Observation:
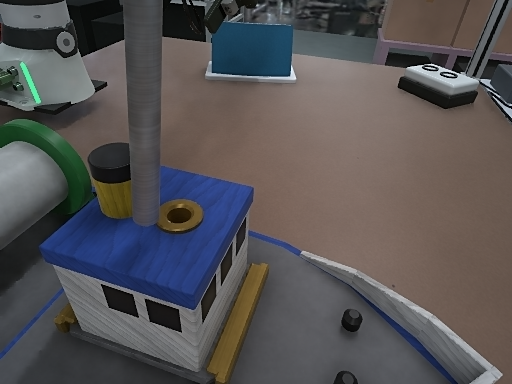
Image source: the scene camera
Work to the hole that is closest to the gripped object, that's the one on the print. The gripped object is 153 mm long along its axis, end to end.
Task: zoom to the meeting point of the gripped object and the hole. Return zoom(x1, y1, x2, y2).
zoom(90, 130, 250, 290)
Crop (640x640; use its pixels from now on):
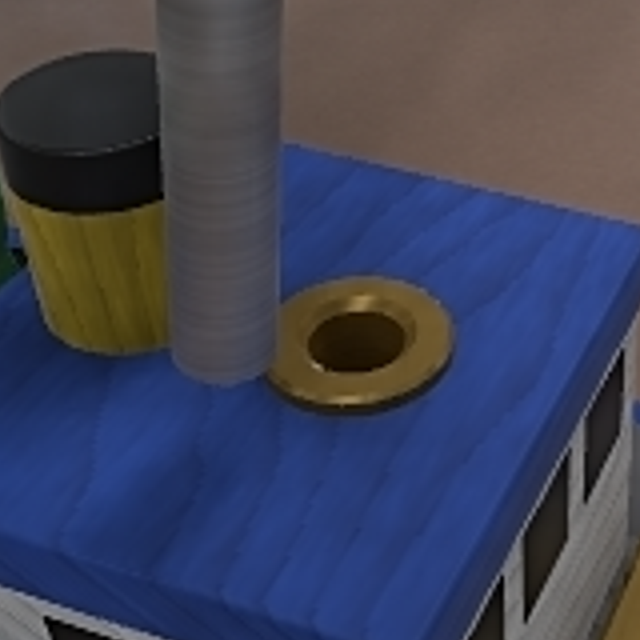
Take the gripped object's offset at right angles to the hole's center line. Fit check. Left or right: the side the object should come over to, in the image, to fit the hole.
Right
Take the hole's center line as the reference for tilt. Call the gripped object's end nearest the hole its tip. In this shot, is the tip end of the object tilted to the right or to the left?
It's tilted to the left.
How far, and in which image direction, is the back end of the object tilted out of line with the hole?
7° to the right
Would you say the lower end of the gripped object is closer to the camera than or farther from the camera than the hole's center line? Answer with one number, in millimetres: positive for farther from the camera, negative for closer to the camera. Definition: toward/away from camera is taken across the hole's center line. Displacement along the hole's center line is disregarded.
-8.6
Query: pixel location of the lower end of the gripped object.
[225, 366]
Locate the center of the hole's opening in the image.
[356, 333]
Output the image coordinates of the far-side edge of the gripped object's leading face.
[223, 336]
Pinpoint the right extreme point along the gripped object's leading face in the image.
[274, 363]
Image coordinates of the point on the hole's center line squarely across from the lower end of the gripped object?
[350, 280]
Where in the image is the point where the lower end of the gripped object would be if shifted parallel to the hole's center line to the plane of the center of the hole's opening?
[235, 421]
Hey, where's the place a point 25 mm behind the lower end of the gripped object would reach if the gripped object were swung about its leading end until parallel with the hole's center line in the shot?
[174, 91]
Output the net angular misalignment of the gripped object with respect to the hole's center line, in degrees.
7°
